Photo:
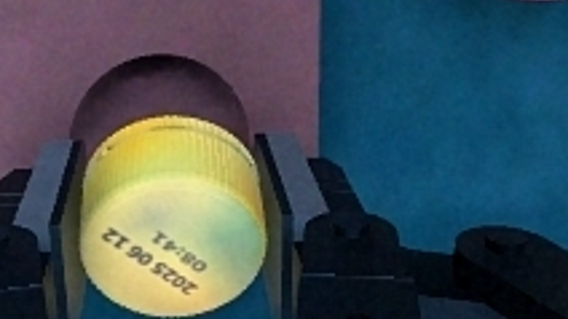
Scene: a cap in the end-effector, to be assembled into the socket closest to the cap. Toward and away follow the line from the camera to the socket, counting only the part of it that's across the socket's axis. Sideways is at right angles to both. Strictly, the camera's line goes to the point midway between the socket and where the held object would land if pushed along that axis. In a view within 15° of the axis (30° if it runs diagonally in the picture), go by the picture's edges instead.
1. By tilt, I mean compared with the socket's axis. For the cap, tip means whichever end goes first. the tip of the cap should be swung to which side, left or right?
left

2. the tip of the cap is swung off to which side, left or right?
right

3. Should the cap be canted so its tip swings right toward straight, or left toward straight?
Left

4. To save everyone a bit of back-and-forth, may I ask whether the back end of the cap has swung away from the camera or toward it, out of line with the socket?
Away

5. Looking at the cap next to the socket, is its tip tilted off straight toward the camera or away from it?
Its tip is tilted off toward the camera.

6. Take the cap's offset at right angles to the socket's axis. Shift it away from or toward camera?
Toward
